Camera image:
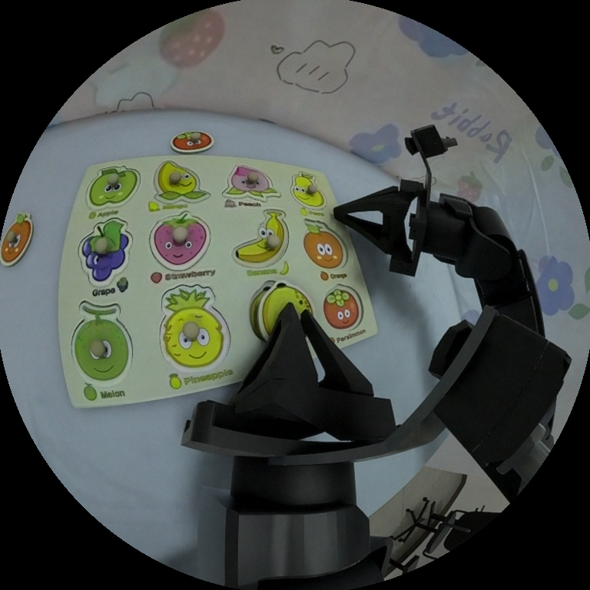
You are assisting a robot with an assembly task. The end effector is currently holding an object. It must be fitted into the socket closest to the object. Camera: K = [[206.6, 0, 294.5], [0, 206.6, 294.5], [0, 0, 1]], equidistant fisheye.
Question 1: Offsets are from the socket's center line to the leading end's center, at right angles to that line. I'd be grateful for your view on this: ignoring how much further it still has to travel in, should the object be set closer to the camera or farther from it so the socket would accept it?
closer

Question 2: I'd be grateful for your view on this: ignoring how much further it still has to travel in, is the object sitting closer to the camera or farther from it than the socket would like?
farther

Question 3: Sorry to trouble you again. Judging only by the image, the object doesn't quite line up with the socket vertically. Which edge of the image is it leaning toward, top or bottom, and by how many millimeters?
Bottom, 5 mm

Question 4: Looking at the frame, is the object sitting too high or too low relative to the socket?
Too low

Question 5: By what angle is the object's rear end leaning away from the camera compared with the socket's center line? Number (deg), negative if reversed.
-3

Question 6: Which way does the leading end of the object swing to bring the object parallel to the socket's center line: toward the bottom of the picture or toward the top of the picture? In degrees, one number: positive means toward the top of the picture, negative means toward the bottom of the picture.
-3

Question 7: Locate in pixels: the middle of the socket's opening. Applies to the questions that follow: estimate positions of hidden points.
(278, 315)

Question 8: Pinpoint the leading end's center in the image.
(287, 317)

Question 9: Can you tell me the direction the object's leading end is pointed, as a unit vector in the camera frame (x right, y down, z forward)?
[-0.44, 0.20, 0.88]

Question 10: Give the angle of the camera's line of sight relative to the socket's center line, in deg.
25°

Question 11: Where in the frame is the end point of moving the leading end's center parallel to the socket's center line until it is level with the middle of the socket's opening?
(282, 319)

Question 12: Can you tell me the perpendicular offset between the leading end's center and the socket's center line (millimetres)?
5 mm
